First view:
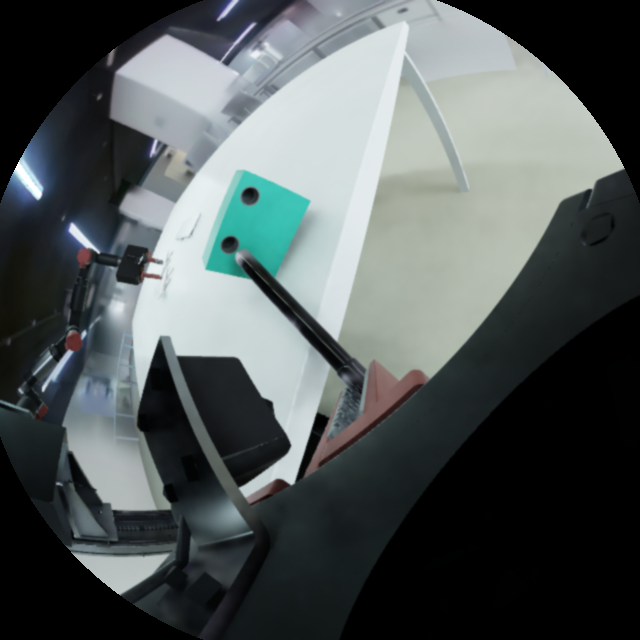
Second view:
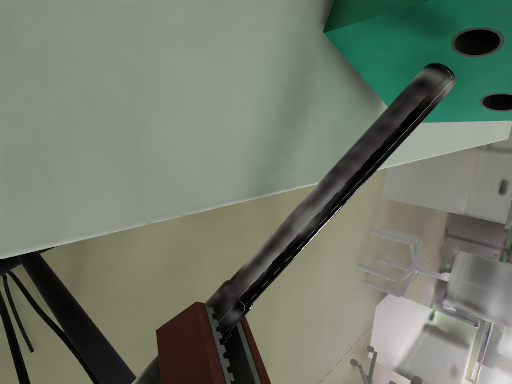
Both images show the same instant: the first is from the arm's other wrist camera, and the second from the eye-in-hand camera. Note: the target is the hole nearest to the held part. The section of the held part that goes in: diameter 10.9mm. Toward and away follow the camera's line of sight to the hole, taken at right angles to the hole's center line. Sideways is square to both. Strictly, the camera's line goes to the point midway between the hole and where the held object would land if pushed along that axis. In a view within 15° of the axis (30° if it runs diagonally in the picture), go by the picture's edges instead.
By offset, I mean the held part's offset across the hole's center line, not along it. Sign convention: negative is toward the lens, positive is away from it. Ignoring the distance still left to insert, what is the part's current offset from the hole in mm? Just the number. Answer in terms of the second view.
0.7

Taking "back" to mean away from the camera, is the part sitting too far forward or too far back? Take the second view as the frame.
too far back

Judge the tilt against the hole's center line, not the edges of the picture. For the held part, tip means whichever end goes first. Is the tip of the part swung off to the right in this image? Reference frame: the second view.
Yes.

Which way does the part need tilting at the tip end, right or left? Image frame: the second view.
Left

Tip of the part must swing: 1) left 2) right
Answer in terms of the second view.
1

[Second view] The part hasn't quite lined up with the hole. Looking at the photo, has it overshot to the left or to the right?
It has overshot to the left.

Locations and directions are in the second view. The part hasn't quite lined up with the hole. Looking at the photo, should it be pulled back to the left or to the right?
It should be pulled back to the right.
